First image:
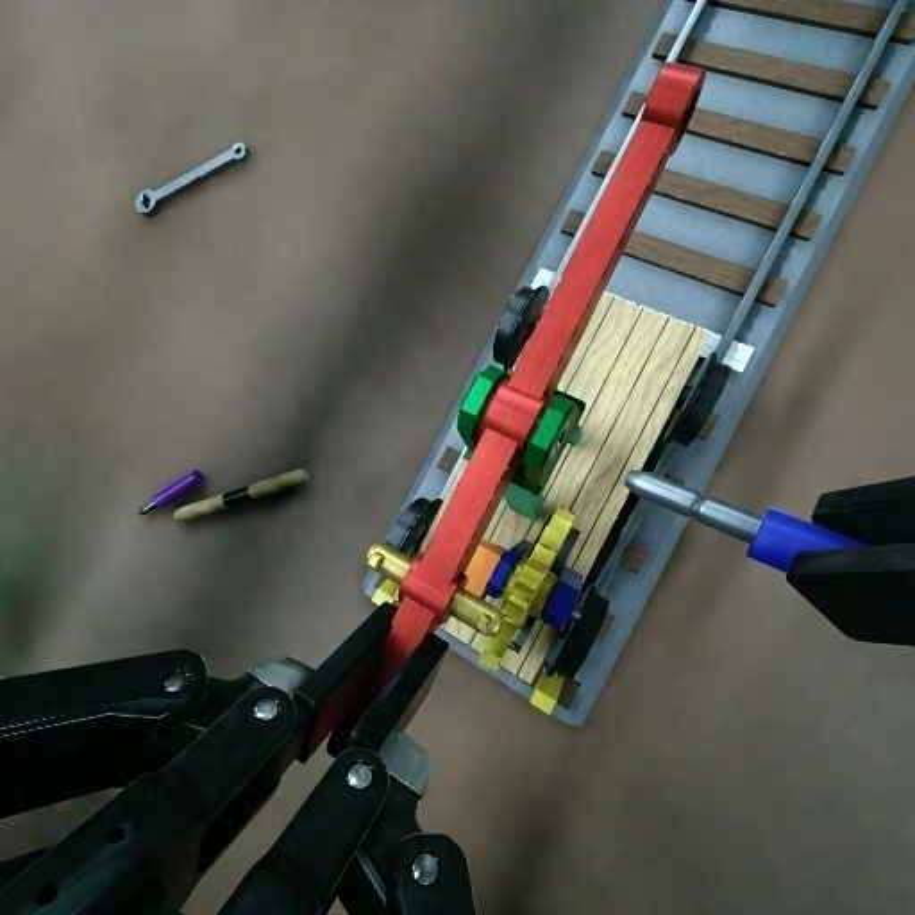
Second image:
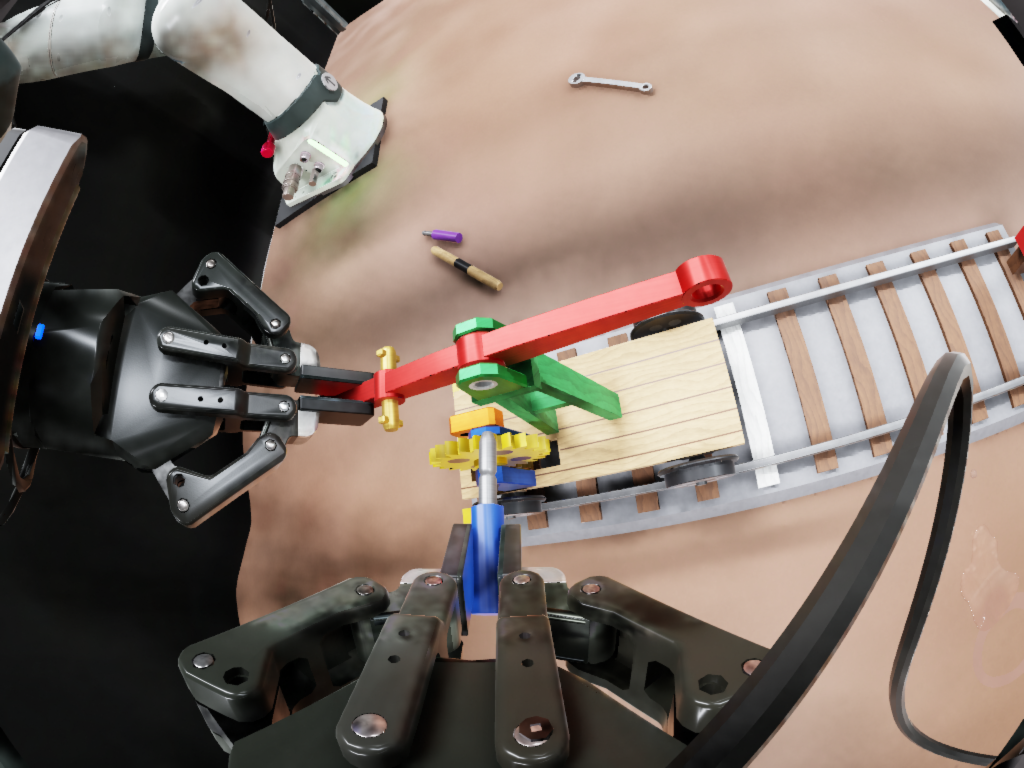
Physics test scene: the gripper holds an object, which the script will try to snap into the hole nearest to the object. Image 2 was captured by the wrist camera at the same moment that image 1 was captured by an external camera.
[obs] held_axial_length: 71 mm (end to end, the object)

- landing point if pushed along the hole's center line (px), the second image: [482, 386]

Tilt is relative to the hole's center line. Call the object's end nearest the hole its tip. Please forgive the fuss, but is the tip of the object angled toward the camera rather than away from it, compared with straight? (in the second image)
No

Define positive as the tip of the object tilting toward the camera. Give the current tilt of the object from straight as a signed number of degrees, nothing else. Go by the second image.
-13
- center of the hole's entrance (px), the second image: [483, 385]
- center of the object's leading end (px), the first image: [628, 477]

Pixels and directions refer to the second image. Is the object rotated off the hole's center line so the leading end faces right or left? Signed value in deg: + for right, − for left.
5

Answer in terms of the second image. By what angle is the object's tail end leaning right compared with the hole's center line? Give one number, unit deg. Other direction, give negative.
-5
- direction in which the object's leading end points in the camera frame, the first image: [-0.79, -0.37, 0.49]
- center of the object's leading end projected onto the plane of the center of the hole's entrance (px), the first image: [557, 444]
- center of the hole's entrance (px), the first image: [559, 440]
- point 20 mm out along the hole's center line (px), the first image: [629, 473]
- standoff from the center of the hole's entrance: 20.2 mm

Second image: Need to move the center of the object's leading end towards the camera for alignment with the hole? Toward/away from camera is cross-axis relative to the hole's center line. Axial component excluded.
yes

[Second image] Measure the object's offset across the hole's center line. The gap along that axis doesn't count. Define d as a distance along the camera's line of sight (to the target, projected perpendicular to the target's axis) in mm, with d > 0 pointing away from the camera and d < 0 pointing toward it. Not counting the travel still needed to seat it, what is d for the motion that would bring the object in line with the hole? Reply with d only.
-1.9
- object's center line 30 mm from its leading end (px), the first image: [751, 528]
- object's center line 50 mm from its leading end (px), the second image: [488, 556]
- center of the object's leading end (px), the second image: [487, 433]

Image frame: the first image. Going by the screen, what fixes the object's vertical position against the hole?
Bring it higher

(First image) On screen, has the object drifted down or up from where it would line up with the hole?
Down
